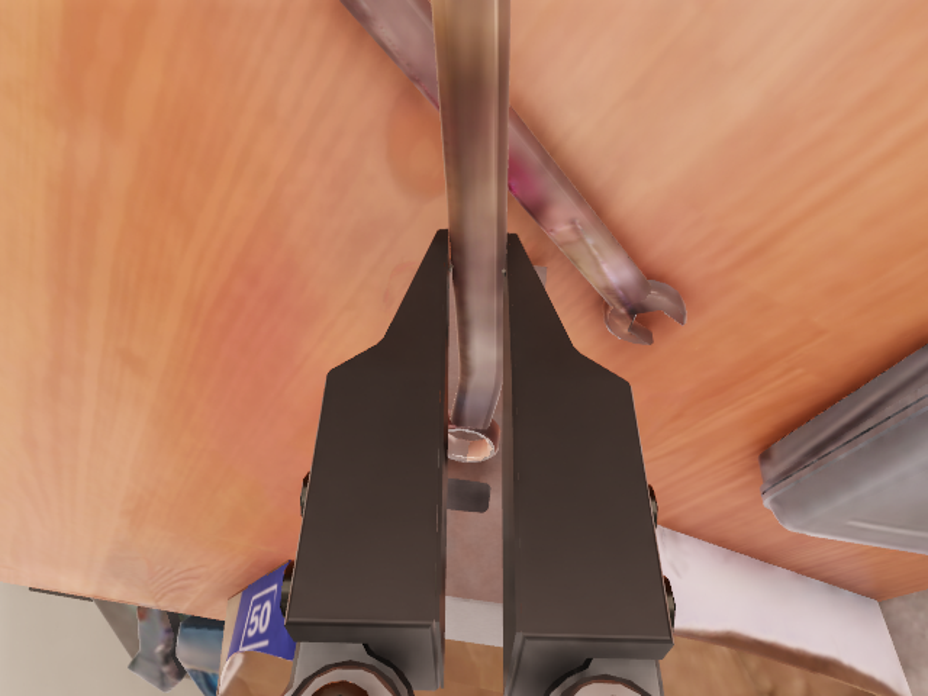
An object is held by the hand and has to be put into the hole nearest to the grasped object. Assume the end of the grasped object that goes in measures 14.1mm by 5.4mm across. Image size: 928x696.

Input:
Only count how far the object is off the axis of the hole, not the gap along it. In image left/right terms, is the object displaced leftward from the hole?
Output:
No
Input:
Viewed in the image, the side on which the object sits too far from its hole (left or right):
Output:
Right
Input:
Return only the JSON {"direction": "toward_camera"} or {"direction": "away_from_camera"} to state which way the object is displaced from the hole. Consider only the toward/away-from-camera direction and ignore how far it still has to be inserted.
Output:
{"direction": "away_from_camera"}
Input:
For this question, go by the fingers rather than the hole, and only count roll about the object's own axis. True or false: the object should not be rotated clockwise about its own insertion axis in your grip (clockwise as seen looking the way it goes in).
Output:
True
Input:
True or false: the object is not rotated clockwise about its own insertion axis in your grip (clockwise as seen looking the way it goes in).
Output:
False
